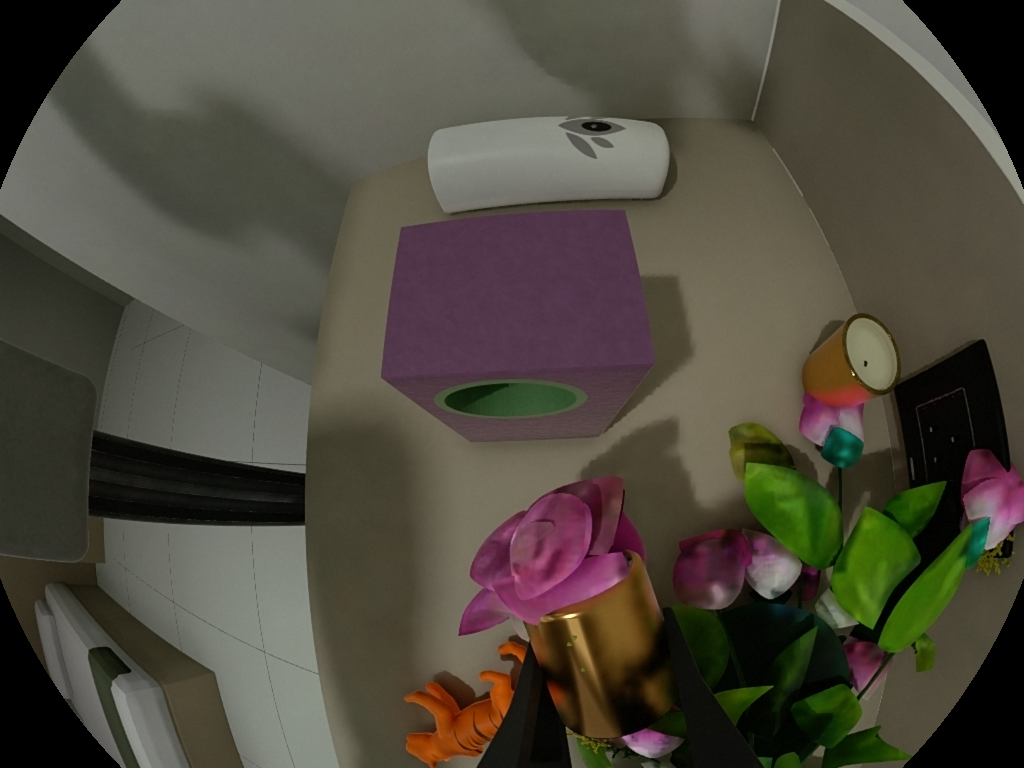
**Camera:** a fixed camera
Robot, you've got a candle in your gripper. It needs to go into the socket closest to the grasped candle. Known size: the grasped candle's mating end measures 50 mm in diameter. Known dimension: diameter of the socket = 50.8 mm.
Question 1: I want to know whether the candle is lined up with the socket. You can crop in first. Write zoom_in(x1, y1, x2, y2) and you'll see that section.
zoom_in(350, 278, 840, 768)
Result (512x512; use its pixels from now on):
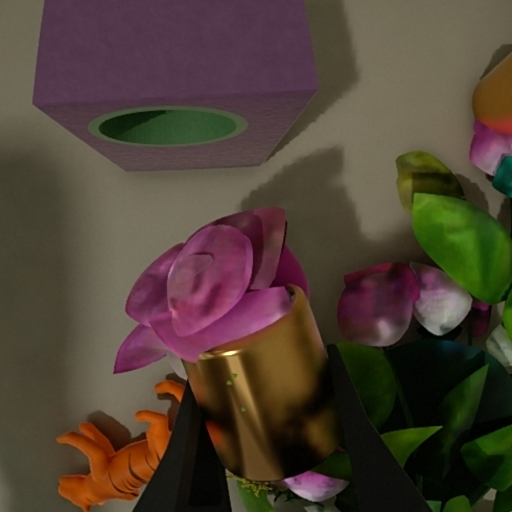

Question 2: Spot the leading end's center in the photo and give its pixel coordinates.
[237, 310]

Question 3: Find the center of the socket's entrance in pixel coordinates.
[167, 130]

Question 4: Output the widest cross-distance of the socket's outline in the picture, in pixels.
139 px

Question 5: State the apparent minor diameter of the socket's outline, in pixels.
35 px

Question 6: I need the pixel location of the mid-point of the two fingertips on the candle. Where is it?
[263, 362]

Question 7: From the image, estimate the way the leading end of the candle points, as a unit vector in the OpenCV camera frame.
[-0.33, -0.94, 0.12]

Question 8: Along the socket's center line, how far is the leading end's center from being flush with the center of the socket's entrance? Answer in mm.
65 mm

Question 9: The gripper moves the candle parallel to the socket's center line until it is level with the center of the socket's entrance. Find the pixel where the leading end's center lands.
[230, 124]

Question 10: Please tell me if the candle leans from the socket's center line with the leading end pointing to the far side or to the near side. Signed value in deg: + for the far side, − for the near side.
-11

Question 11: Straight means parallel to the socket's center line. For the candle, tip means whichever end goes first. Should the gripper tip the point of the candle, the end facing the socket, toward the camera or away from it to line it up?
Away from it

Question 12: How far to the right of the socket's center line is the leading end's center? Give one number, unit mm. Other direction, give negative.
23

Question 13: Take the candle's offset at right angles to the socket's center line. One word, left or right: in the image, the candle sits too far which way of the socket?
right

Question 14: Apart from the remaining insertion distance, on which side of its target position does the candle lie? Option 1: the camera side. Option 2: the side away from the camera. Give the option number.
1

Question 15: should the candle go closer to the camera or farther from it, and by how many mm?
farther from the camera, 4 mm

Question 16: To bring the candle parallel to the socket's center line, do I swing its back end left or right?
Left
